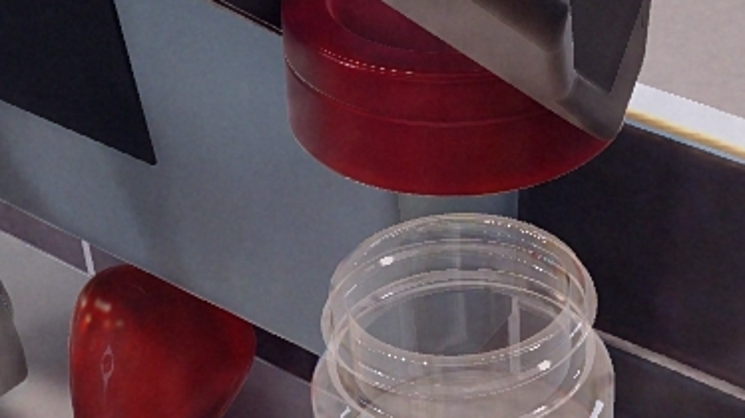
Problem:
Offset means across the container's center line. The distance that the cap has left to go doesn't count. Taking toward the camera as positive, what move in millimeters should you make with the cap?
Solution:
-1.2 mm

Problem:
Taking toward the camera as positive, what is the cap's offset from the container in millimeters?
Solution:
1.2 mm

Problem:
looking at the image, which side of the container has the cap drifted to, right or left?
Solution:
right
